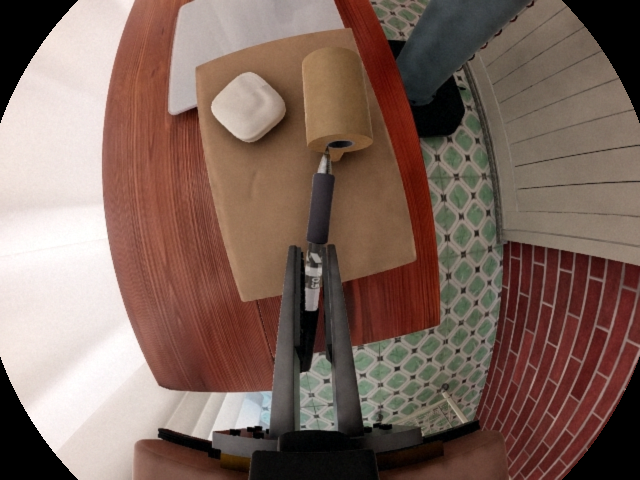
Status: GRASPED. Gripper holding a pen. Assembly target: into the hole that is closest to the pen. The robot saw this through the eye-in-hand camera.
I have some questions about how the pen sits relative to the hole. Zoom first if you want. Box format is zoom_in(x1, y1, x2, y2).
zoom_in(260, 120, 360, 220)
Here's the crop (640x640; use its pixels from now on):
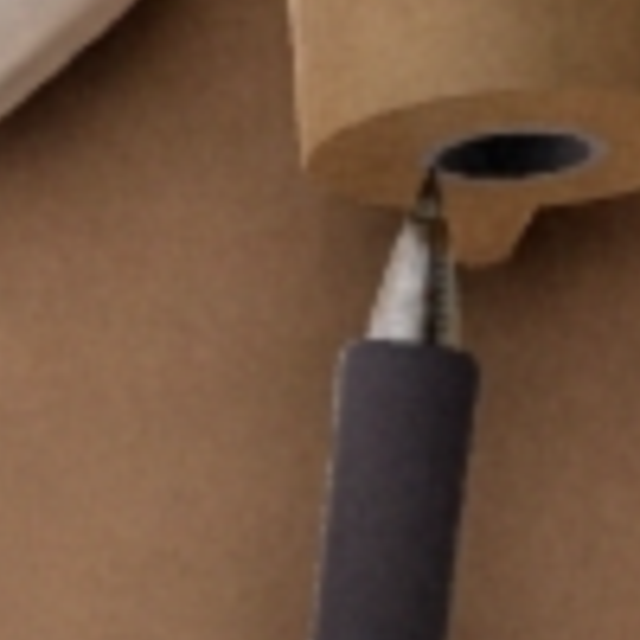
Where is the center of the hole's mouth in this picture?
(514,156)
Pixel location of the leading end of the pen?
(433,164)
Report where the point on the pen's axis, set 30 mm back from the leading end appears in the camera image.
(393,512)
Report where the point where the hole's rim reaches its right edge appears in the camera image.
(592,151)
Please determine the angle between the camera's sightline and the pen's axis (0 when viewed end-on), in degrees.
77°
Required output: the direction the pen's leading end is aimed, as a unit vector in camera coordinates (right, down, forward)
[0.11, -0.98, -0.18]
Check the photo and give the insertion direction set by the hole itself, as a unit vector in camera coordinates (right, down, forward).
[-0.07, -0.99, -0.11]
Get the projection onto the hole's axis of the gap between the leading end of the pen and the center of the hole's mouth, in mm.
0.6 mm
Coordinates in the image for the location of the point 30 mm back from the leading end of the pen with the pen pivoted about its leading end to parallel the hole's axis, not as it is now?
(460,513)
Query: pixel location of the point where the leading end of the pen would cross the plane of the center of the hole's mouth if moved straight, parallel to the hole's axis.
(433,157)
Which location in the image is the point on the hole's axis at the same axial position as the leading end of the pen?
(514,163)
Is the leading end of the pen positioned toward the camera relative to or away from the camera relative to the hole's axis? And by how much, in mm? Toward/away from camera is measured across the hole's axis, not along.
toward, 1.5 mm
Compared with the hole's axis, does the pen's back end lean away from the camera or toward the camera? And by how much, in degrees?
away, 3°
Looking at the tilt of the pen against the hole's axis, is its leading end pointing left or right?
right
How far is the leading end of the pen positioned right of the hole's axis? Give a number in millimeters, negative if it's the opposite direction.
-6.8
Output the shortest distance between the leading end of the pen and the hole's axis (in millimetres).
7.0 mm
